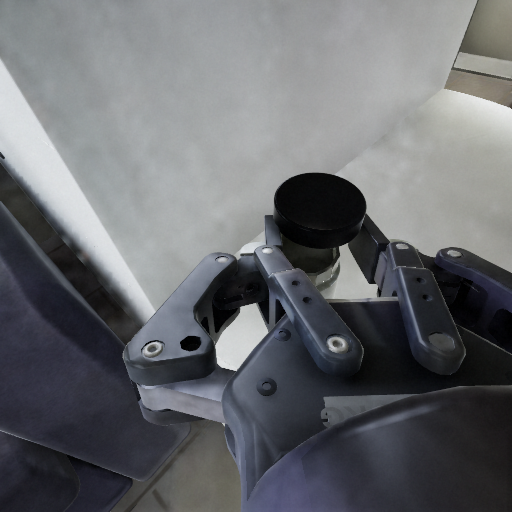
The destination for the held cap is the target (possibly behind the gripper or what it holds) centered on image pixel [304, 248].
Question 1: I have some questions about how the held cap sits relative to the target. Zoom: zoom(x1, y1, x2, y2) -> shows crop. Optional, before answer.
zoom(220, 160, 390, 330)
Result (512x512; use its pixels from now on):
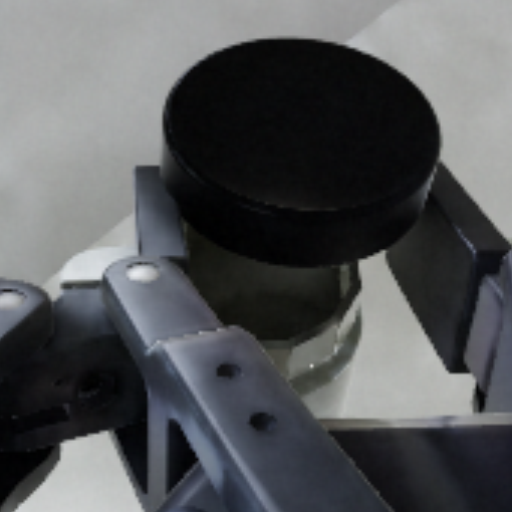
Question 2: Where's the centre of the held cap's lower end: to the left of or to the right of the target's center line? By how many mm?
Right, 4.7 mm
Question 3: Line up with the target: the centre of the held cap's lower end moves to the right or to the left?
Left
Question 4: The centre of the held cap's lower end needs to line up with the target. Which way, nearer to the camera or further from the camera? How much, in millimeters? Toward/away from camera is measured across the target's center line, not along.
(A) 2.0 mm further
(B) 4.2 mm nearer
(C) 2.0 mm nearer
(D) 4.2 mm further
B
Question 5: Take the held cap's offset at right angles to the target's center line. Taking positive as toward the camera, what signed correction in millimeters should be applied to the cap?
+4.2 mm
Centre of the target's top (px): x=255, y=267
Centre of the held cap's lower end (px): x=291, y=170
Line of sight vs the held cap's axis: 48°
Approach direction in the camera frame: [0.07, 0.65, 0.76]
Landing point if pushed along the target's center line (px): x=282, y=253
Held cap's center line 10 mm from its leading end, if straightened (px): x=296, y=125
